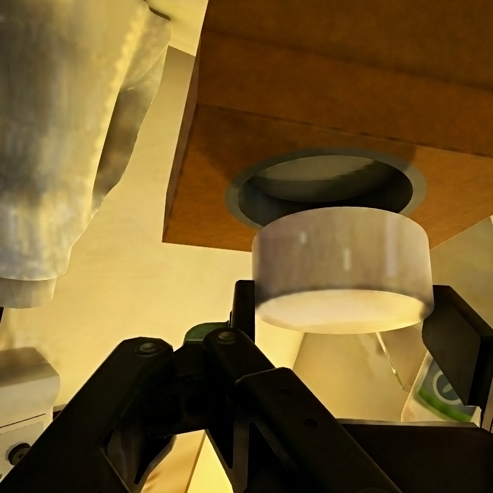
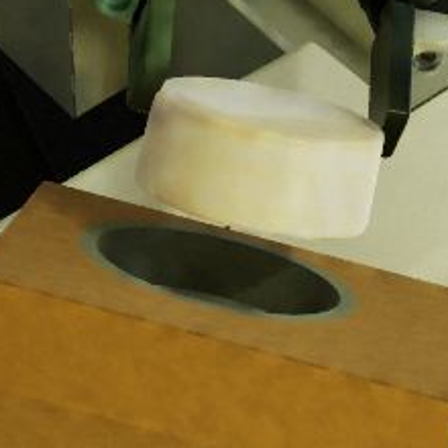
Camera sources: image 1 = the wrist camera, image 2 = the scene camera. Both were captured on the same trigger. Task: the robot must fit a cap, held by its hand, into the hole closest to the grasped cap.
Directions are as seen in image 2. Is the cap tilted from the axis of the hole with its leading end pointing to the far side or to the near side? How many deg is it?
1° to the near side
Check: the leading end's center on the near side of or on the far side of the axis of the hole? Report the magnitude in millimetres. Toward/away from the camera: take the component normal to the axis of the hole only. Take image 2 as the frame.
2.7 mm to the far side
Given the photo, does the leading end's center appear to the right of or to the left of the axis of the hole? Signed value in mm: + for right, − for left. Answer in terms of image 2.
3.8
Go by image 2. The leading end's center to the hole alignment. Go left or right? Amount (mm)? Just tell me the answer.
3.8 mm left
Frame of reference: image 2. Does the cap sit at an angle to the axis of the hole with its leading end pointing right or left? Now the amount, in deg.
1° right
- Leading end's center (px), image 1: [337, 244]
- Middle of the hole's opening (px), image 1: [322, 201]
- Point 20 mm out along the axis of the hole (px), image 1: [324, 250]
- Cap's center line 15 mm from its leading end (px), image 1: [338, 283]
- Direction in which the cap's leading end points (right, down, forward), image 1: [0.04, -0.92, 0.39]
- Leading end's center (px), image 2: [249, 205]
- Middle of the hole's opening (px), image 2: [218, 270]
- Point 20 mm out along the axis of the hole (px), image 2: [236, 197]
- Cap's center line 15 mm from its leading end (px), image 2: [261, 150]
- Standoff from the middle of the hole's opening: 18.0 mm
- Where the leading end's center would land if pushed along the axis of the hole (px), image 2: [233, 270]
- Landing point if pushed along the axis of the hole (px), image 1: [334, 199]
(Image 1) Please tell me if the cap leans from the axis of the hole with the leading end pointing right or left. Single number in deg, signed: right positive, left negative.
1
